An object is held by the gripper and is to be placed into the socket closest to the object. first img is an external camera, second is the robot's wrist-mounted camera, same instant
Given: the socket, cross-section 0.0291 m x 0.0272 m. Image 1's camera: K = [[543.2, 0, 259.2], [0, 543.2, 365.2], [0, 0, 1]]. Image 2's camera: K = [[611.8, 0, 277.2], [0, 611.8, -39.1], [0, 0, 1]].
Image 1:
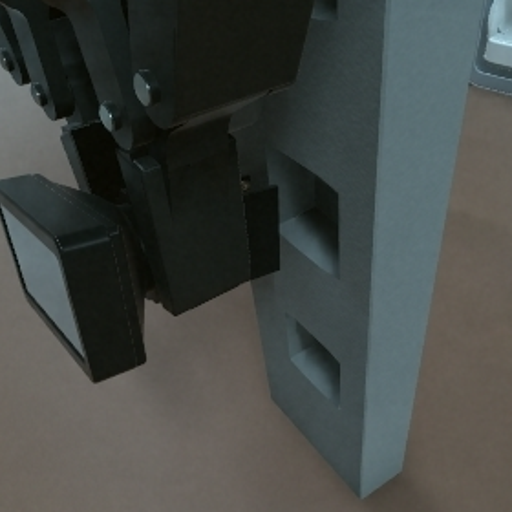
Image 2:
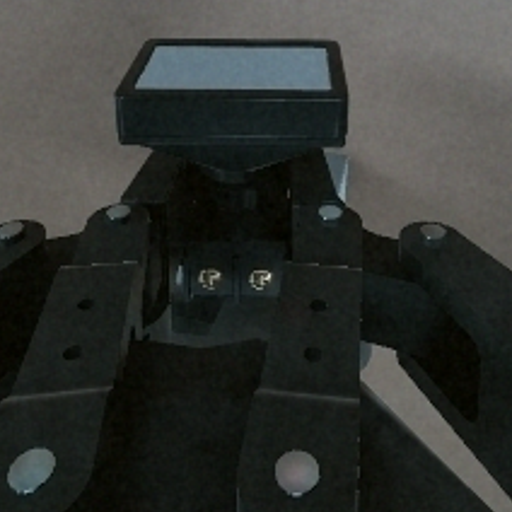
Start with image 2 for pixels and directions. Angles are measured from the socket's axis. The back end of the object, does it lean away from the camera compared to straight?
No

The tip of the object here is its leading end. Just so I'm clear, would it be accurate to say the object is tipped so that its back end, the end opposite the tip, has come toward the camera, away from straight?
Yes

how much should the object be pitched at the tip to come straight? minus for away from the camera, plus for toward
+12°

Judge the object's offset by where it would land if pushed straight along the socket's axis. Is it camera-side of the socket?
No.

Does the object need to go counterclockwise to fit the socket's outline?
No

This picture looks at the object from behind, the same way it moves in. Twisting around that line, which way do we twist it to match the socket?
Clockwise.

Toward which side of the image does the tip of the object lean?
Right

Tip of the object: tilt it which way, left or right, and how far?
6° to the left

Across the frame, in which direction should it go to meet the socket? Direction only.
left

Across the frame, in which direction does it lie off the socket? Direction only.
right
